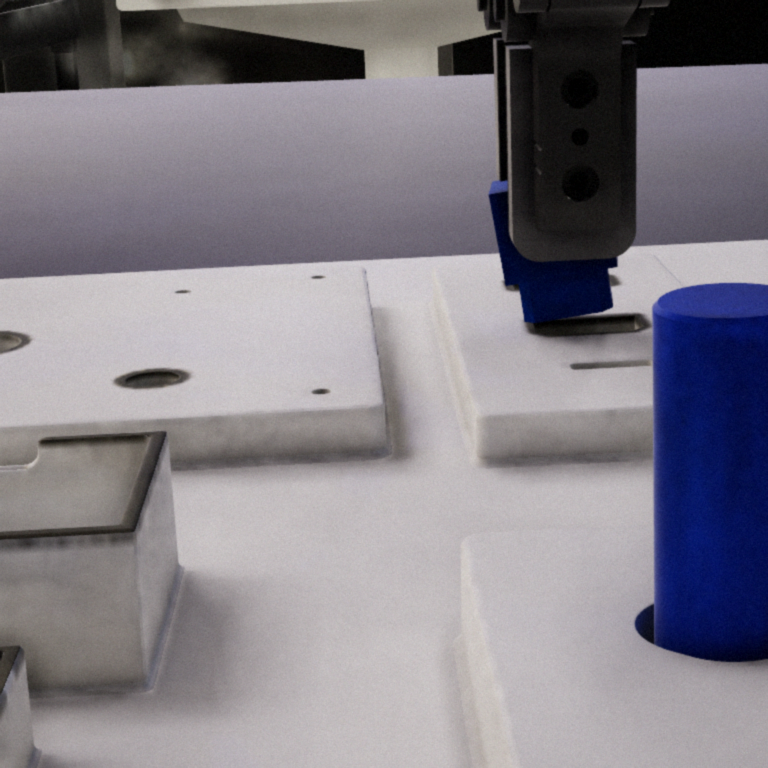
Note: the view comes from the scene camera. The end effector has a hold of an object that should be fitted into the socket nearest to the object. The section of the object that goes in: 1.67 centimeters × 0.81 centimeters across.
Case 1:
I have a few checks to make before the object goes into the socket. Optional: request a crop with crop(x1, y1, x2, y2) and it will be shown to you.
crop(420, 150, 670, 400)
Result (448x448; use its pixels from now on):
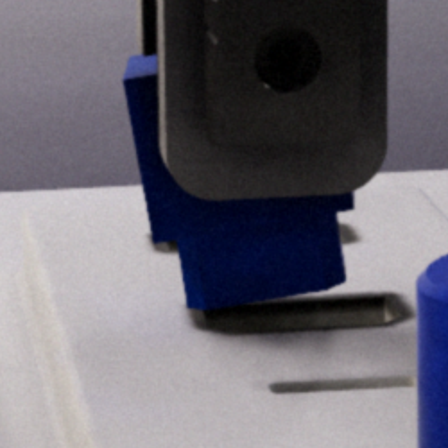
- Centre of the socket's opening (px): x=300, y=313
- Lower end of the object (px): x=266, y=290
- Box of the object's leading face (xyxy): [187, 268, 346, 310]
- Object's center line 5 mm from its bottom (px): x=258, y=245
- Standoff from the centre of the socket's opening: 3 mm
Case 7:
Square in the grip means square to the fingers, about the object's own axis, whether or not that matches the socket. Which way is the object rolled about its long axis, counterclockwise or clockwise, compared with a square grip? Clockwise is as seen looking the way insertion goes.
Clockwise
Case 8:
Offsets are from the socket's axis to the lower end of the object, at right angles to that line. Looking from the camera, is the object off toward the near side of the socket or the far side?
Near side
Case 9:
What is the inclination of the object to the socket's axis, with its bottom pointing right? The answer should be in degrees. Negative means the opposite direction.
8
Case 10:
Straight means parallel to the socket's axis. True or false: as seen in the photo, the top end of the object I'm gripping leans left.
True
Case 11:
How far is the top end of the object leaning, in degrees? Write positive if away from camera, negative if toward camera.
-2°
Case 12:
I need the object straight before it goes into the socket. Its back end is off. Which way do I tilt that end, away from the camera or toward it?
Away from the camera.
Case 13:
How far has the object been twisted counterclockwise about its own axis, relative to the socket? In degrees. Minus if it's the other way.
-9
